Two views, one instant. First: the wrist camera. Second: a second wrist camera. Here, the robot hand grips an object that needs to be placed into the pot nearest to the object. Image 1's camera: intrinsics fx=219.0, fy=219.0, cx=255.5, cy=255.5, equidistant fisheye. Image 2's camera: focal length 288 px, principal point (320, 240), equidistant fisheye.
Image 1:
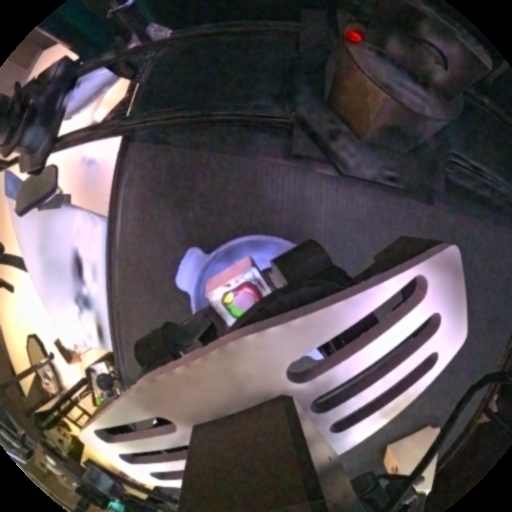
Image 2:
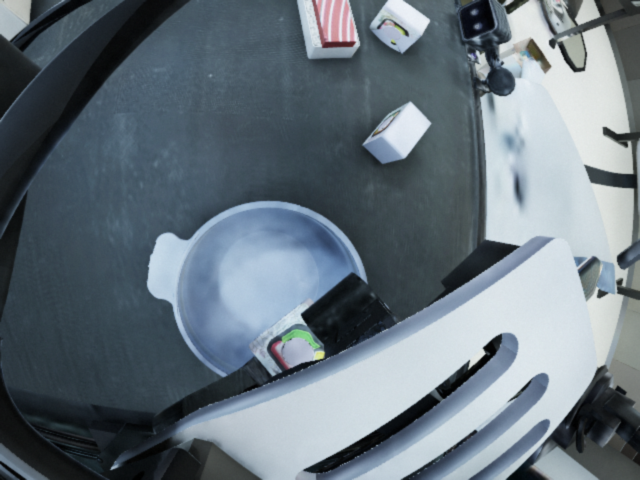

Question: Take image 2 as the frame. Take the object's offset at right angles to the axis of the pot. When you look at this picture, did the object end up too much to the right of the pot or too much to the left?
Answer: right

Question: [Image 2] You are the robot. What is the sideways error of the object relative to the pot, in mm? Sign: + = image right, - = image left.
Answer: +13.1 mm

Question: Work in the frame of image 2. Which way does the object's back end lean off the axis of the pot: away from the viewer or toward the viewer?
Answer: Toward

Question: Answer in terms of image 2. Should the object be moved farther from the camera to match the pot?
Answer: No

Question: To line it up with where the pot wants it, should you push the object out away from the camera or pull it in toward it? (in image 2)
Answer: Pull in

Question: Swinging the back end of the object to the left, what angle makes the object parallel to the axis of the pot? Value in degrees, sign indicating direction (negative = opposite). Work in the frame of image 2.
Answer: -13

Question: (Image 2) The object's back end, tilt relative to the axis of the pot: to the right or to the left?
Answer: Left
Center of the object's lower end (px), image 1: (240, 286)
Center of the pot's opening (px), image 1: (259, 308)
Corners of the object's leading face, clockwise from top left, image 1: (205, 281), (249, 254), (273, 291), (232, 314)
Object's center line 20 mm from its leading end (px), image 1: (243, 300)
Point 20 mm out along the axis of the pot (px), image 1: (258, 317)
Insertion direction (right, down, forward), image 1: [0.08, -0.09, 0.99]
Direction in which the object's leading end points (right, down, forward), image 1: [-0.16, -0.34, 0.93]
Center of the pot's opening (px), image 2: (271, 305)
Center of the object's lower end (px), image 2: (303, 341)
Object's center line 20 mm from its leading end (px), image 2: (298, 351)
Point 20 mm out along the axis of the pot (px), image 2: (273, 318)
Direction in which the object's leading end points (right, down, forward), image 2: [0.07, 0.08, 0.99]
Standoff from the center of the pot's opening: 11.1 mm
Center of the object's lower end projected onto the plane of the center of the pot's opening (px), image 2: (300, 333)
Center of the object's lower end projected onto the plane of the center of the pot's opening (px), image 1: (242, 283)
